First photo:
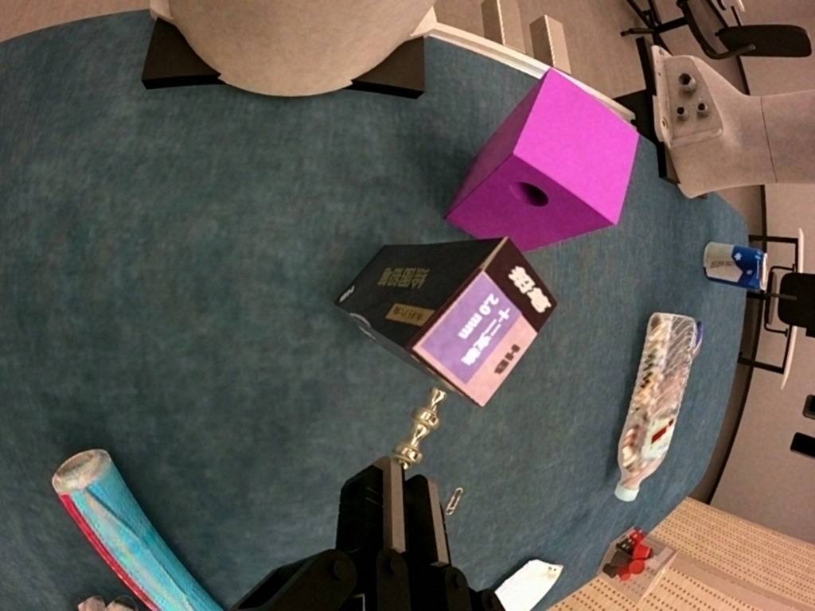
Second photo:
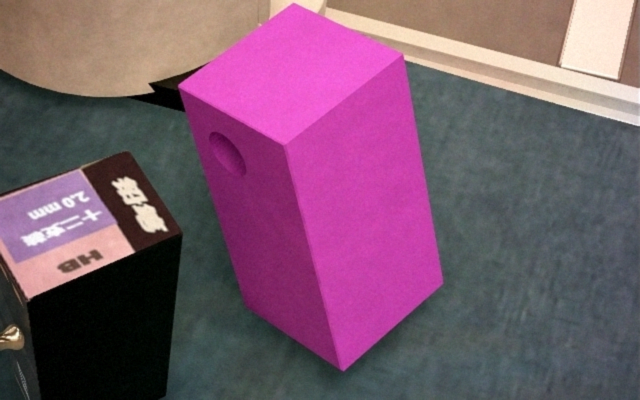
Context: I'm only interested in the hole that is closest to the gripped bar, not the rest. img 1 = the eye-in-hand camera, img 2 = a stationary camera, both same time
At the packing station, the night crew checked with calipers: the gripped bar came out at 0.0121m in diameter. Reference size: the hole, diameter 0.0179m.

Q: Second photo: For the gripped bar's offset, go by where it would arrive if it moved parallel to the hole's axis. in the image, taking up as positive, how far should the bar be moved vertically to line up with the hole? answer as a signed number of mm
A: +6 mm
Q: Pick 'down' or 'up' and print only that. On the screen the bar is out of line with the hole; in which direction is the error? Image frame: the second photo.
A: down
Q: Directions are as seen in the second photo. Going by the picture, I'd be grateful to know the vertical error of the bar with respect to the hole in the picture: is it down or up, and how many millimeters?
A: Down, 6 mm
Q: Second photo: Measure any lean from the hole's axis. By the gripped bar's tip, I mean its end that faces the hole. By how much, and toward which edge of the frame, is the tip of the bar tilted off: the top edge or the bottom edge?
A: 19.9° toward the bottom edge
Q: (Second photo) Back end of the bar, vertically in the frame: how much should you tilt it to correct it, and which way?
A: 19.9°, down
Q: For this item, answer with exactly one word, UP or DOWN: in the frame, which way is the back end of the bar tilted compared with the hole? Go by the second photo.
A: UP
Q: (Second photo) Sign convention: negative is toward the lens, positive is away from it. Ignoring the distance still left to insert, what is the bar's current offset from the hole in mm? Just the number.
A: 3
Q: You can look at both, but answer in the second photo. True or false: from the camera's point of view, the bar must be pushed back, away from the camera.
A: False
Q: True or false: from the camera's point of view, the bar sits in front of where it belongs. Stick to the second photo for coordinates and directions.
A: False
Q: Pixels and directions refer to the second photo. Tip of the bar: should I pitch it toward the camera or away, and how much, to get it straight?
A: Toward, 10.3°
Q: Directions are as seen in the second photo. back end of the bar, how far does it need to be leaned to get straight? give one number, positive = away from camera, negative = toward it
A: +10.3°
